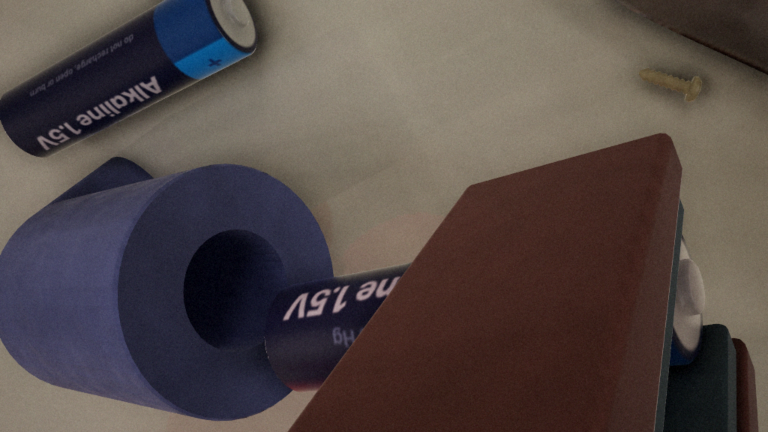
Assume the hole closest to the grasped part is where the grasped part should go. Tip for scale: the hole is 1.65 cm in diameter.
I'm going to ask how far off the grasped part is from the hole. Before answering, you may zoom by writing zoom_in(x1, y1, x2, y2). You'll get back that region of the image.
zoom_in(50, 72, 410, 432)
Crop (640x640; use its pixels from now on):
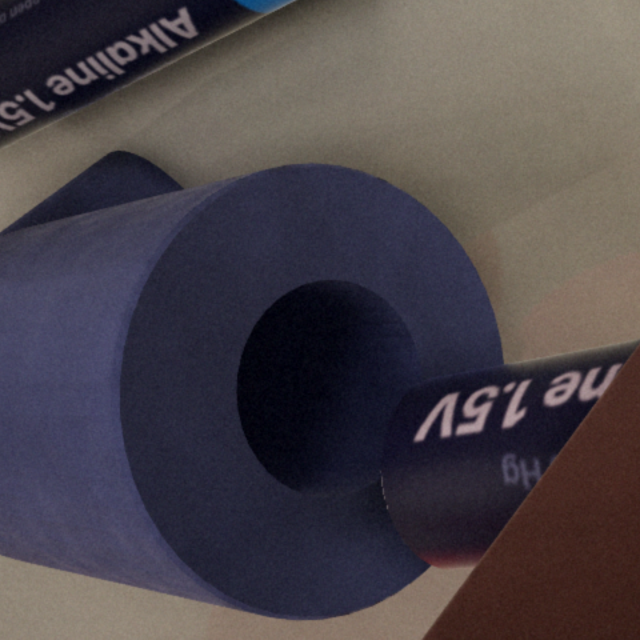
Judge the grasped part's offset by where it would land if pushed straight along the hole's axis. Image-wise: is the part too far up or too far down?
Too far down
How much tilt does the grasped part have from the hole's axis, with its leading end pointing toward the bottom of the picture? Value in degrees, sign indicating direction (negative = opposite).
8
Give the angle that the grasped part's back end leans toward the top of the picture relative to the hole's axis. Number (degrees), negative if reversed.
8
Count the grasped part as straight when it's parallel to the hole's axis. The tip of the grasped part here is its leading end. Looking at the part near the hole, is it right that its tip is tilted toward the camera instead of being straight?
Yes
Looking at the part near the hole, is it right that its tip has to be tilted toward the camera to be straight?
No
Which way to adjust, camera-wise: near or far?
Near.
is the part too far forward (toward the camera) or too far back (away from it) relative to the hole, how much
too far back, 4.8 mm
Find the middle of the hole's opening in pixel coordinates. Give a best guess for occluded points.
(334, 387)
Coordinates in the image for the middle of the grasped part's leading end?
(444, 472)
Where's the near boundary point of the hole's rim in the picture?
(236, 382)
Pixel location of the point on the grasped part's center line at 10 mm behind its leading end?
(549, 458)
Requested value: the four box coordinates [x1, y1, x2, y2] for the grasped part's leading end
[375, 378, 507, 570]
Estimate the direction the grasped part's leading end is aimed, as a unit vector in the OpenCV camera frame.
[-0.80, 0.19, 0.57]
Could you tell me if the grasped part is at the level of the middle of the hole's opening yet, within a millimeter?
No
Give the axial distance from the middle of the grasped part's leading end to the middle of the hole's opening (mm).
7.9
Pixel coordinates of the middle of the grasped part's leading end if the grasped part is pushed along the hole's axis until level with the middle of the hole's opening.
(383, 468)
